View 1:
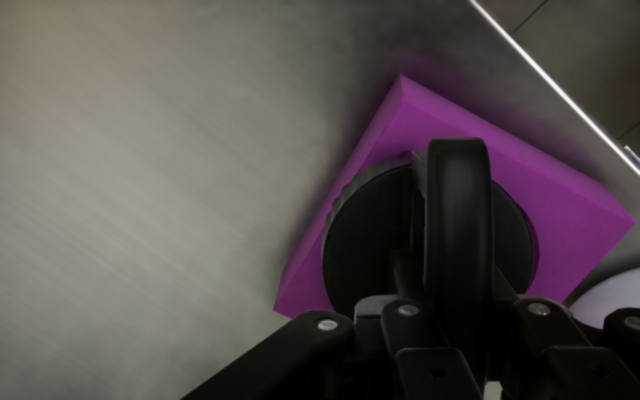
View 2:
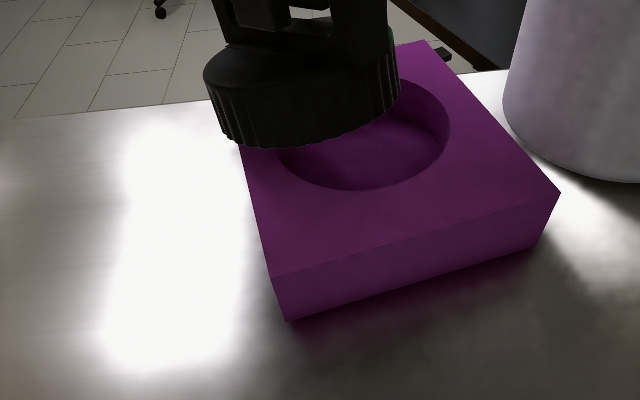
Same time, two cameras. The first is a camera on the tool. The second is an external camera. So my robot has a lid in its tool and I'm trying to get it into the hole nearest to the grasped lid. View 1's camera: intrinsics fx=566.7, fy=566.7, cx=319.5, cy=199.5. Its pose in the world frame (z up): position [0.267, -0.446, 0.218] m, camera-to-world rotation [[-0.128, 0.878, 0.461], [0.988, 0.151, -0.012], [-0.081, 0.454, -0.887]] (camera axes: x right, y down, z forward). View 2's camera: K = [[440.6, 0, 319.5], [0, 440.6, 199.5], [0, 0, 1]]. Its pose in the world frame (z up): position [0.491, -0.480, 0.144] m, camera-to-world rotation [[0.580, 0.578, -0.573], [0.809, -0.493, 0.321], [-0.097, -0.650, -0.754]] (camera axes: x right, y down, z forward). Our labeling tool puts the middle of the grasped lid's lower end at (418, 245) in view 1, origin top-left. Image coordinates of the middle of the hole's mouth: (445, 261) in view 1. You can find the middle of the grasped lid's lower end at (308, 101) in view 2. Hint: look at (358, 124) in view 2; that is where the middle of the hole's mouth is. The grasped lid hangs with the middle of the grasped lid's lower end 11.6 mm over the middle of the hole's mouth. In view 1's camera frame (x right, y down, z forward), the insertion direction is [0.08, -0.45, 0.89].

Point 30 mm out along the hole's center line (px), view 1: (455, 309)
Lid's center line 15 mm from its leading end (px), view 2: (299, 63)
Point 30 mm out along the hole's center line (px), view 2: (355, 56)
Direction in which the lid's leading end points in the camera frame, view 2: [0.20, 0.78, 0.59]
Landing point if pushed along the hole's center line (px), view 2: (312, 125)
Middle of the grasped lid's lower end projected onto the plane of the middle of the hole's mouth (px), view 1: (415, 229)
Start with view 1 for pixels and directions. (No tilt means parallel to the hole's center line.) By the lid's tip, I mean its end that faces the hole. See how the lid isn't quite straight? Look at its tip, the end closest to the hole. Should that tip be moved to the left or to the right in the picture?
Right
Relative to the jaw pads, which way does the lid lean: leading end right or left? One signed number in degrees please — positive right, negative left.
0
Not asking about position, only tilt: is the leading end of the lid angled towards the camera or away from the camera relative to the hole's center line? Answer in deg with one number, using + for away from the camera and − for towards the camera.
12
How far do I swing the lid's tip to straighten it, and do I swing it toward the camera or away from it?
12°, toward the camera
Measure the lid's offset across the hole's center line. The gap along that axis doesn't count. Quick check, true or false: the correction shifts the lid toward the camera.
False
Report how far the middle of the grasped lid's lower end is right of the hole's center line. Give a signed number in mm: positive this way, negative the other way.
-9
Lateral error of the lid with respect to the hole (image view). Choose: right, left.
Left
